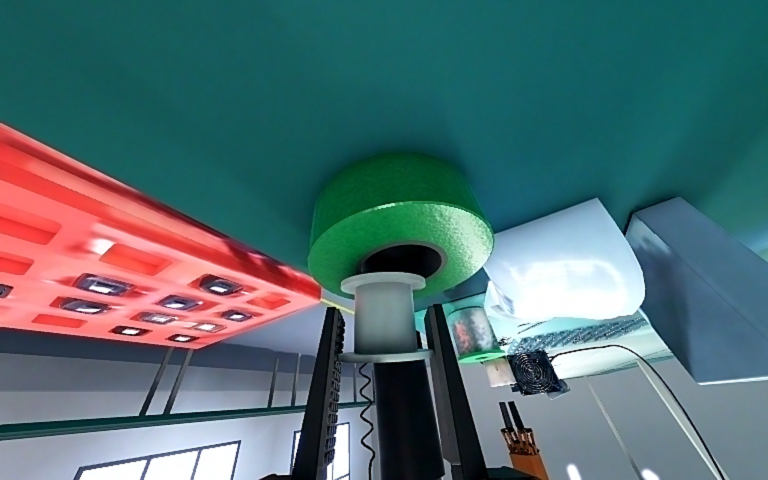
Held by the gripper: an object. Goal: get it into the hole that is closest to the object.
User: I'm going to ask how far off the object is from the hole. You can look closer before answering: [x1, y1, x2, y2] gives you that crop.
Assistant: [220, 160, 450, 390]
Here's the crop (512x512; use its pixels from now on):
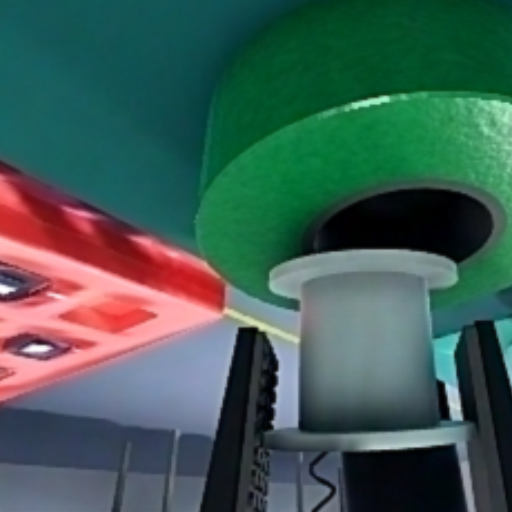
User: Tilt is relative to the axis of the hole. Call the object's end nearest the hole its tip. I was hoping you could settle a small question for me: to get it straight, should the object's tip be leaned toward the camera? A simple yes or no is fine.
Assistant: No
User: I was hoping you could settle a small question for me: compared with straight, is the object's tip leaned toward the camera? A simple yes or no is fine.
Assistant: Yes
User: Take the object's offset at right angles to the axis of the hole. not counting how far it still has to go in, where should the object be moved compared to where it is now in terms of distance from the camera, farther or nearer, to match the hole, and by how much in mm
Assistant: farther, 3.6 mm
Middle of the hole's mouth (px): (404, 240)
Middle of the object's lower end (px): (363, 274)
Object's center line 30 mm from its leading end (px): (368, 396)
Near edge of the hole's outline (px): (400, 189)
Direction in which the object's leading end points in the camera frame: [-0.04, -0.91, 0.40]
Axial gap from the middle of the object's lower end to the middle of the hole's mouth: 10.6 mm
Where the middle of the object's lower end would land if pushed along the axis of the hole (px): (359, 240)
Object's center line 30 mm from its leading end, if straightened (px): (375, 391)
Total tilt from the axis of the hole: 13.6°
